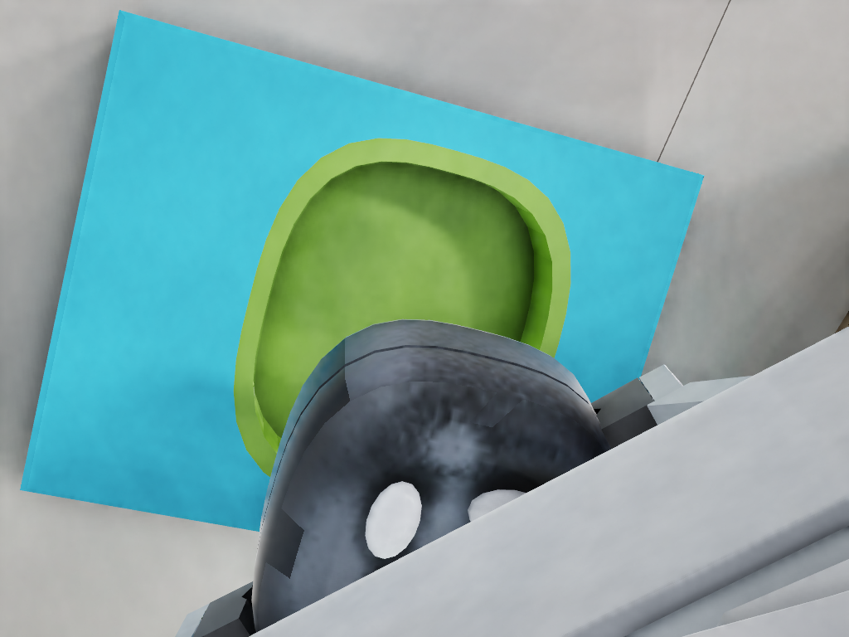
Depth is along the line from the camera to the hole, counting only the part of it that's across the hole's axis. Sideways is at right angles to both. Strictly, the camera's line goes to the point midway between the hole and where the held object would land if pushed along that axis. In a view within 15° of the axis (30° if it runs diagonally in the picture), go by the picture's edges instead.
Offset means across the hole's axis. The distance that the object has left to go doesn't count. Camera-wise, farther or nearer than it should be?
Farther

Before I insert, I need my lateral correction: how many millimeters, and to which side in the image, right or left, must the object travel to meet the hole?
10.6 mm, right

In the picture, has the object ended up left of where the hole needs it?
Yes

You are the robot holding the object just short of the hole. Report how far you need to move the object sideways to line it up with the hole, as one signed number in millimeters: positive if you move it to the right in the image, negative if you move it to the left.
+10.6 mm

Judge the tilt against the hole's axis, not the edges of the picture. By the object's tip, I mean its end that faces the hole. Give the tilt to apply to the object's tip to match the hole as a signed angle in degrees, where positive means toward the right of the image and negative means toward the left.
-9°

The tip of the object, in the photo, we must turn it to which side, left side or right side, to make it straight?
left

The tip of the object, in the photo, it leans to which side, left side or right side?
right

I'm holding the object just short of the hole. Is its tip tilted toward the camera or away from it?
Toward the camera.
